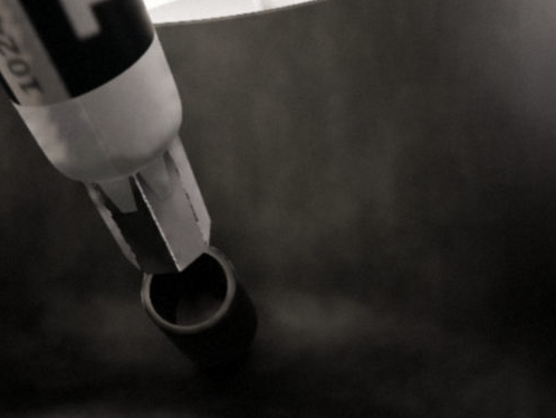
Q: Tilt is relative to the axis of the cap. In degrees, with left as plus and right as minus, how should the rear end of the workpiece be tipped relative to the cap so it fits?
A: -2.4°
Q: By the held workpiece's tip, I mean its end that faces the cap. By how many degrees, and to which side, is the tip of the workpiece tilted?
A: 2.4° to the right
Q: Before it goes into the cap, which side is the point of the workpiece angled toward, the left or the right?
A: It's angled toward the right.
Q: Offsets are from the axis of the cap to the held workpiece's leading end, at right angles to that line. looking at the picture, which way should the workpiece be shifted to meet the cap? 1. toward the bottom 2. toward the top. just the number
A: 1
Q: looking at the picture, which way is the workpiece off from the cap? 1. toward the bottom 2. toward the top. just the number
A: 2
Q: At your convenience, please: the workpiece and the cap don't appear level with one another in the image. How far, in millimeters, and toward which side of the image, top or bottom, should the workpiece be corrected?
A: Toward the bottom, 3.1 mm
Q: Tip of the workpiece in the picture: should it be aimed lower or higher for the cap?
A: higher
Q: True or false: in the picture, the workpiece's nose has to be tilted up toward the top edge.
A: True
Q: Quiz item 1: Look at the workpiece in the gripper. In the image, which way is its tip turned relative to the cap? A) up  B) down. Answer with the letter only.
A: B
